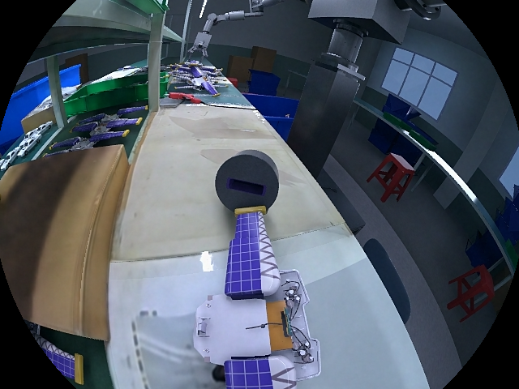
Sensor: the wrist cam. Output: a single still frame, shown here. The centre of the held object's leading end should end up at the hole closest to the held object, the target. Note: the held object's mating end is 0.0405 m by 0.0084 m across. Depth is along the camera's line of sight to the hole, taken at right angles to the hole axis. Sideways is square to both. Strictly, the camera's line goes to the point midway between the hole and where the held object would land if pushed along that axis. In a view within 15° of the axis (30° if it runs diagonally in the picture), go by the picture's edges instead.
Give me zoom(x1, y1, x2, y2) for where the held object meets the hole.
zoom(130, 130, 330, 330)
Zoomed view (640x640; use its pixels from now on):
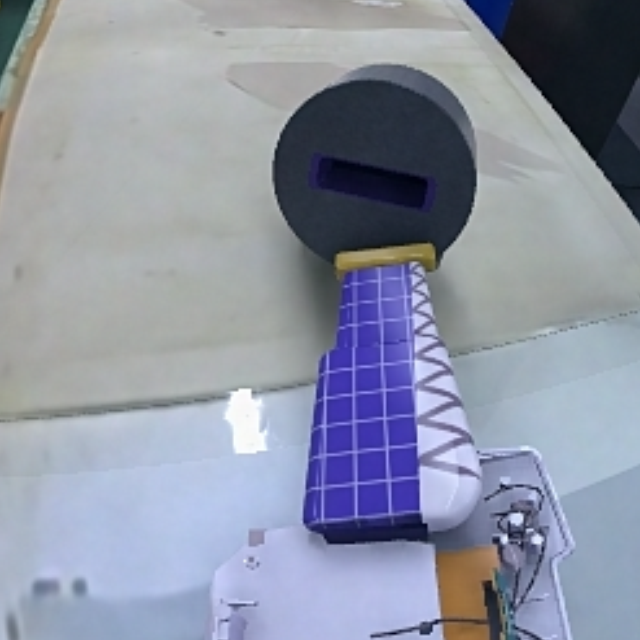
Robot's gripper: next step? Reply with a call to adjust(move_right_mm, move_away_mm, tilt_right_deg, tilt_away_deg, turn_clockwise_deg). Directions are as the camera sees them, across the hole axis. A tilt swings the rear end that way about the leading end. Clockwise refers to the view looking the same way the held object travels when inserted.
adjust(-16.1, -23.9, -15, -10, 15)
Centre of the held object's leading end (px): [384, 253]
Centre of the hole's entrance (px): [371, 182]
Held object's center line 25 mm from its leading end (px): [387, 296]
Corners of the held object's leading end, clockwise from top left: [335, 251], [432, 240], [434, 255], [338, 266]
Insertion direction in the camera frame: [0.10, -0.36, 0.93]
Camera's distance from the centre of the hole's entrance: 24.0 cm
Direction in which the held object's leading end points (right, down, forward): [-0.08, -0.58, 0.81]
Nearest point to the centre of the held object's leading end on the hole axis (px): [368, 189]
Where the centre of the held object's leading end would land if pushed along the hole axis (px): [387, 246]
